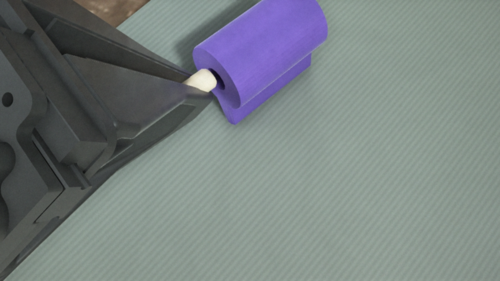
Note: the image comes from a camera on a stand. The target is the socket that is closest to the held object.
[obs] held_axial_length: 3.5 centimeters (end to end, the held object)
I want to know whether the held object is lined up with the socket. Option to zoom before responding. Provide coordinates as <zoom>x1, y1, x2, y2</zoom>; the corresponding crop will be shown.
<zoom>160, 40, 260, 140</zoom>
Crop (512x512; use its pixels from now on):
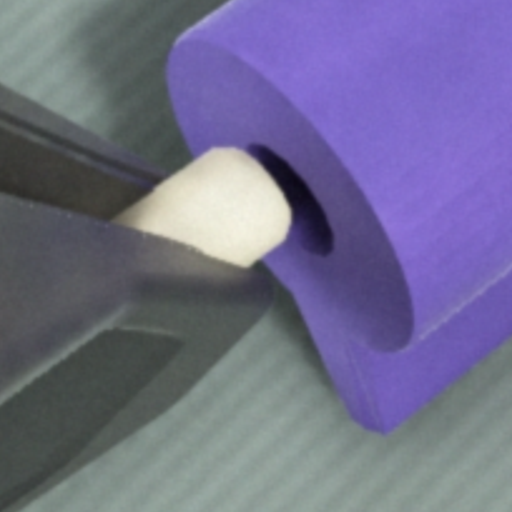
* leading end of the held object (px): (265,184)
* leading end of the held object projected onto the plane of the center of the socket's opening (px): (271,179)
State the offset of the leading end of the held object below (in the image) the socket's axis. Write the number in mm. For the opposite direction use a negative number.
-1.8
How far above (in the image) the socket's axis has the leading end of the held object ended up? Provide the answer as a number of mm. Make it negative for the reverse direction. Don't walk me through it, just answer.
+1.8
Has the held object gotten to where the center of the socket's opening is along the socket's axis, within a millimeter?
yes
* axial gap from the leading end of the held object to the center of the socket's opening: 0.6 mm
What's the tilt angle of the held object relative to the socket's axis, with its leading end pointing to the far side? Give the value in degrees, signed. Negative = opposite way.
0
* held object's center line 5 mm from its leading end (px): (209,223)
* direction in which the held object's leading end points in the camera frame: [0.75, -0.59, 0.30]
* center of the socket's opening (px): (287,200)
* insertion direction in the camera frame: [0.74, -0.60, 0.31]
